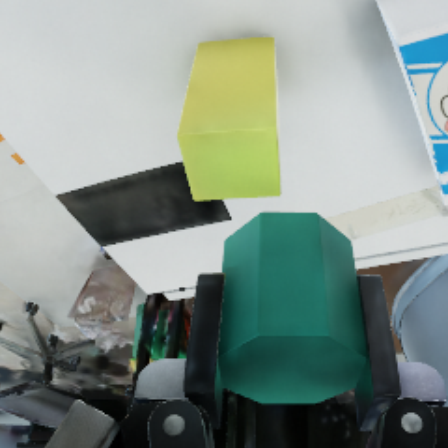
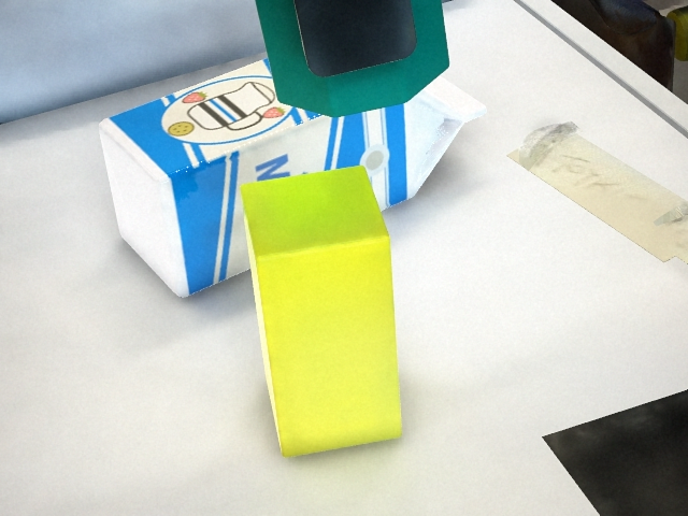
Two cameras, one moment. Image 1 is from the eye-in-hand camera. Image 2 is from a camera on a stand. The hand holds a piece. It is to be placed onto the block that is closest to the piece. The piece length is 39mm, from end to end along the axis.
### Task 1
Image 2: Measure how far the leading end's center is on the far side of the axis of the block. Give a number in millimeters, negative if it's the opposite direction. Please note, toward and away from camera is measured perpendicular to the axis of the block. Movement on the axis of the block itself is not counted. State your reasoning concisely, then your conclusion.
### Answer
Image 2: leading end at (359, 68), block at (312, 209)
Image 1: leading end at (288, 257), block at (231, 168)
Let g be the gap along the axis, d the offset away from image 2's camera, and s the offset to the right in image 2
s ≈ 13.1 mm
In image 2 it looks 29.7 mm out along the axis: 0.82 g + 0.57 d - 0.01 s = 29.7
In image 1 it looks 18.8 mm across the axis (right is positive): 1.0 d + 0.05 s = 18.8
Solving: g = 23.8 mm, d = 18.1 mm
Answer: 18.1
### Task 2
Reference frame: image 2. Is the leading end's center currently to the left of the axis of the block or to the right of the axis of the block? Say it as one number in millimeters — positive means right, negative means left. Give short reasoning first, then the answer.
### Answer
Leading end at (359, 68), block at (312, 209)
Gap along the axis ≈ 23.8 mm
Pushed straight on, it lands at (366, 158)
Its miss has a component of 58.1 px right
Scale that way ≈ 4.44 px/mm
Offset = 58.1 / 4.44 = 13.1 mm
Answer: 13.1
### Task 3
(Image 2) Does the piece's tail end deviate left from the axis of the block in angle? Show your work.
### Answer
Leading end at (359, 68)
10 mm back along its center line: (352, 28)
If it were straight, that would be at (357, 27)
The difference has a component of 4.3 px left
At about 4.64 px/mm, that's 4.3 / 4.64 = 0.9 mm
Its tail end leans asin(0.9 / 10) = 5° that way, so its leading end points right
Answer: yes
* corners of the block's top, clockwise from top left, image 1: (174, 135), (277, 128), (281, 198), (192, 202)
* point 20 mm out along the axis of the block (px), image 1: (228, 216)
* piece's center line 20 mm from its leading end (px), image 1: (289, 311)
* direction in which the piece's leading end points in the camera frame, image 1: [0.01, -0.78, 0.62]
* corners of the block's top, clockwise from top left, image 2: (238, 182), (365, 162), (391, 237), (254, 259)
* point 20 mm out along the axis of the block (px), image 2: (304, 131)
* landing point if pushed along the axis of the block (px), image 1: (286, 199)
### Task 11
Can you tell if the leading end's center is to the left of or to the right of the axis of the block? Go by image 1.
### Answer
right
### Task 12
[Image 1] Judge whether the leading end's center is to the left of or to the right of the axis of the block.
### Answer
right
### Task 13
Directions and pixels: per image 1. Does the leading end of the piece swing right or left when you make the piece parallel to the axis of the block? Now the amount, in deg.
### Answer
0°
